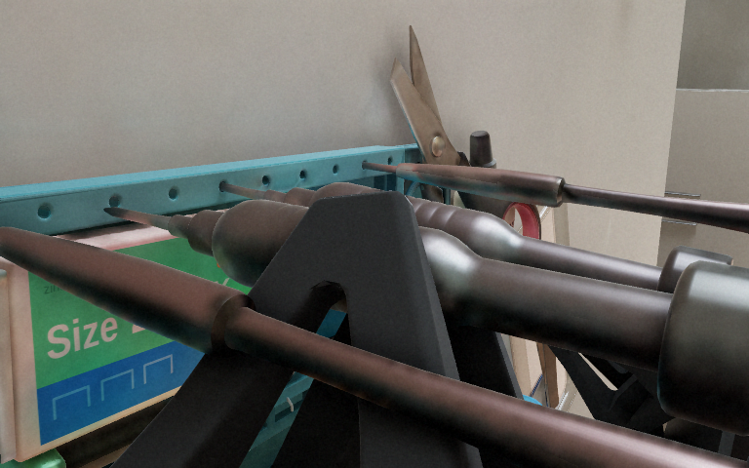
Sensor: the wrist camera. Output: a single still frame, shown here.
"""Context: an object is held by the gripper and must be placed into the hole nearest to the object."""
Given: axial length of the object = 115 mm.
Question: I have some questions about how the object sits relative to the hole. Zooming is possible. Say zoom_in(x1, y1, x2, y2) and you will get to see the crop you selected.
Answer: zoom_in(80, 110, 250, 280)
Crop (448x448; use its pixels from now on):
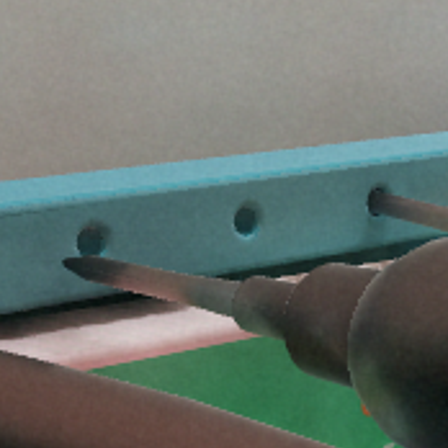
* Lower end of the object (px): (66, 262)
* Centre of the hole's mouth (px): (93, 243)
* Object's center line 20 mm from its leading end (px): (246, 302)
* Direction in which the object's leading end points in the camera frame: [-0.83, -0.16, 0.53]
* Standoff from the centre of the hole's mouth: 0.13 cm
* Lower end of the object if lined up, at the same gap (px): (104, 245)
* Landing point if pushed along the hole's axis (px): (55, 260)
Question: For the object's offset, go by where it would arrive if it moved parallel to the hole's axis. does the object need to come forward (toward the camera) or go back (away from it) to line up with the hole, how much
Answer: back, 3.0 mm
